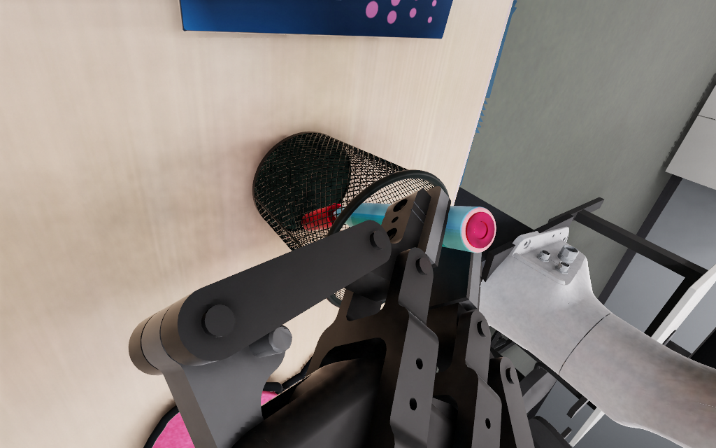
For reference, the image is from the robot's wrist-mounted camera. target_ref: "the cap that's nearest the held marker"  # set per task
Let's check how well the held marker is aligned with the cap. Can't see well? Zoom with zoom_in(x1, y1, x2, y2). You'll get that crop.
zoom_in(290, 170, 390, 270)
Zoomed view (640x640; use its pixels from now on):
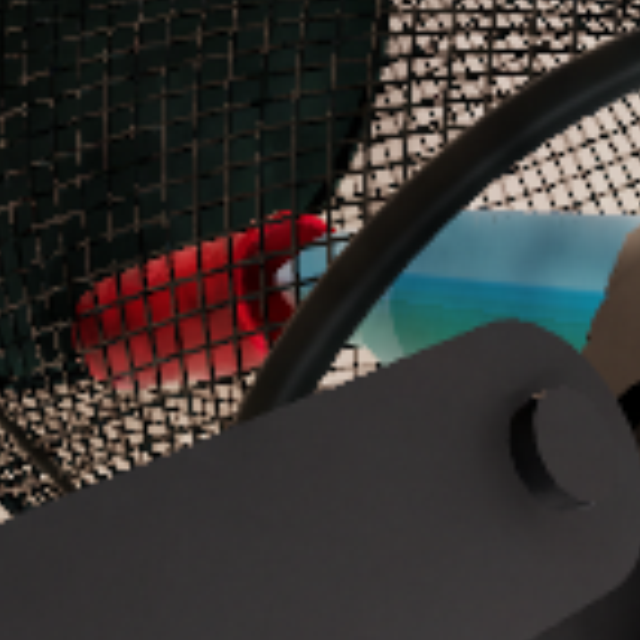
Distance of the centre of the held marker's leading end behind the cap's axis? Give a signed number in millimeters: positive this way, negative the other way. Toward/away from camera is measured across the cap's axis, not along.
-3.3
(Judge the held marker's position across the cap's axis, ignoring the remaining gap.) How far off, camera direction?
3.3 mm too close to the camera.
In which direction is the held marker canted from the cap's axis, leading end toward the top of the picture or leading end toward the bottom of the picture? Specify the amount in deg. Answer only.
up, 8°
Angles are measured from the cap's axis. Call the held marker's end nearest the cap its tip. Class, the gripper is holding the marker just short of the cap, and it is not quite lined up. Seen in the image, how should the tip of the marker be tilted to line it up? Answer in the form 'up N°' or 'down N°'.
down 8°
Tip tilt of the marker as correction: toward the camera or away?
As correction, the tip should be tilted 10° toward the camera.
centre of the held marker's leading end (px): x=288, y=280
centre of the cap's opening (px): x=300, y=287
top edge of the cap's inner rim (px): x=284, y=223
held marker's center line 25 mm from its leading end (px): x=386, y=291
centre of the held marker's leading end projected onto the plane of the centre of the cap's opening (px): x=272, y=284
